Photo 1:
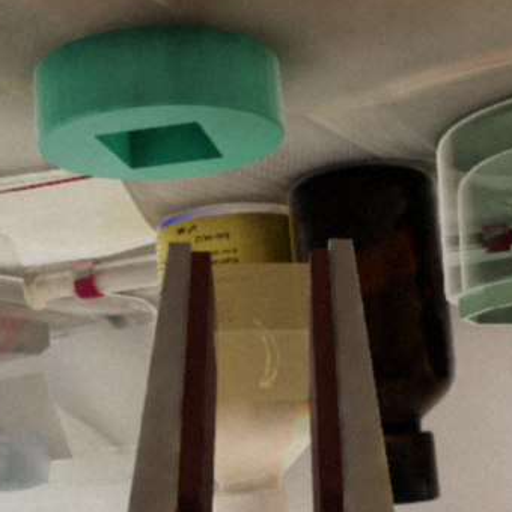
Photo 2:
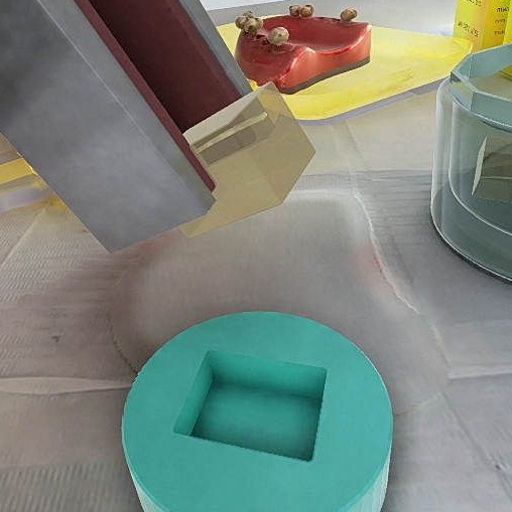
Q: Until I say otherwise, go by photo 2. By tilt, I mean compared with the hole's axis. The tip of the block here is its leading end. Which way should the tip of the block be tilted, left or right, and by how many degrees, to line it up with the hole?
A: Left, 28 degrees
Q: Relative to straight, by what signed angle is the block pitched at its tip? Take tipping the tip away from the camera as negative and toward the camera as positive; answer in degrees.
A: +11°
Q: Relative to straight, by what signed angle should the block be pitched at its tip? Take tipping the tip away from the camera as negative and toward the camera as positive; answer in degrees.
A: -11°
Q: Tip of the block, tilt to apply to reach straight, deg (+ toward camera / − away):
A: -11°
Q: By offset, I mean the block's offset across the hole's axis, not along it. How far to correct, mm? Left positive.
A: 3.1 mm
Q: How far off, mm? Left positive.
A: -3.1 mm
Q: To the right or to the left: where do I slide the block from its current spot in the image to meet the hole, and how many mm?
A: To the left, 3.1 mm
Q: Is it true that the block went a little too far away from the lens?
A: Yes
